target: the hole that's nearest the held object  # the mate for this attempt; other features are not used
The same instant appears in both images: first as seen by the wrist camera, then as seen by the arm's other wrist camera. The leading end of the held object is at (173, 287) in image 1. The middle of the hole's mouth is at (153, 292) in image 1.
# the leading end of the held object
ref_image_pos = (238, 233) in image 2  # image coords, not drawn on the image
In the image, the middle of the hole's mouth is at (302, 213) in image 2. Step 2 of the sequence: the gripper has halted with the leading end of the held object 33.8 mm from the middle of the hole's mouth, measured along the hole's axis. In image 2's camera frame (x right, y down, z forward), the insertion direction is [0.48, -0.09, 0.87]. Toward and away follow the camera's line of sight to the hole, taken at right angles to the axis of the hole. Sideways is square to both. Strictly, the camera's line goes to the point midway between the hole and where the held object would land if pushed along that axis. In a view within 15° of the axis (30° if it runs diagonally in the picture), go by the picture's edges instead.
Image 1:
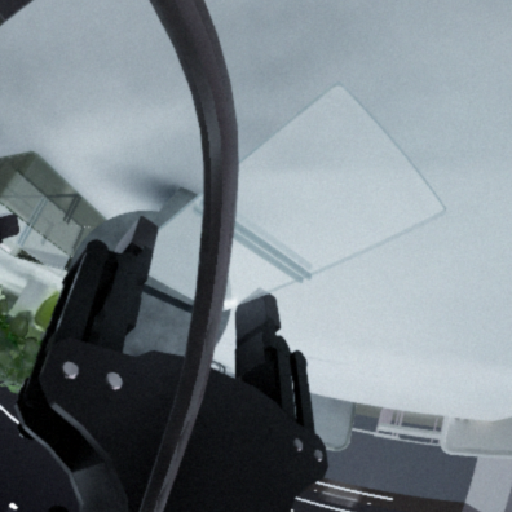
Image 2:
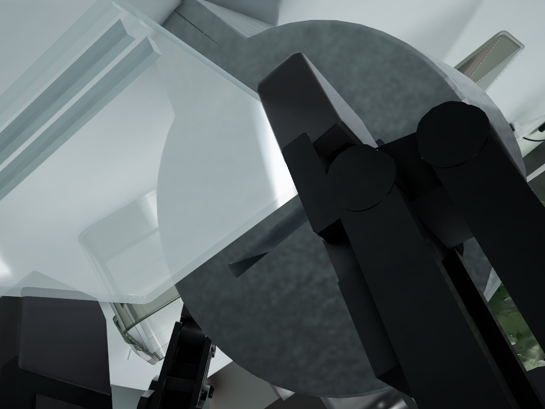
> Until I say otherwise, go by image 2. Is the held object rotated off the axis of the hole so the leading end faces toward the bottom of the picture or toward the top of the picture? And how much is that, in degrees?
15° down
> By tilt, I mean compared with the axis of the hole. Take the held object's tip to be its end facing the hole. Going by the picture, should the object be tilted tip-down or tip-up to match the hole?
tip-up
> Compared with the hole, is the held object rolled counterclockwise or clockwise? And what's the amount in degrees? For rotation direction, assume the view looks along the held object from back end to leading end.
1° clockwise
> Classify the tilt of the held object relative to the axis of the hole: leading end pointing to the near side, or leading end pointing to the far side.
far side
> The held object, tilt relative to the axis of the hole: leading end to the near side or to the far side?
far side
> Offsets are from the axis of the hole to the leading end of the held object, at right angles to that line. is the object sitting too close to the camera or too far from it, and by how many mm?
too close to the camera, 2.4 mm
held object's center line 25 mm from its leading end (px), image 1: (205, 269)
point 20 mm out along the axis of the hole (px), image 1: (162, 286)
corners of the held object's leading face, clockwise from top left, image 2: (145, 296), (340, 152), (344, 160), (148, 304)
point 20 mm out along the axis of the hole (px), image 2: (262, 223)
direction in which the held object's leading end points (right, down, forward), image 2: [0.47, 0.18, 0.86]
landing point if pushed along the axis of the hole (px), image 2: (311, 215)
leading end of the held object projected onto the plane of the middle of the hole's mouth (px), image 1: (155, 296)
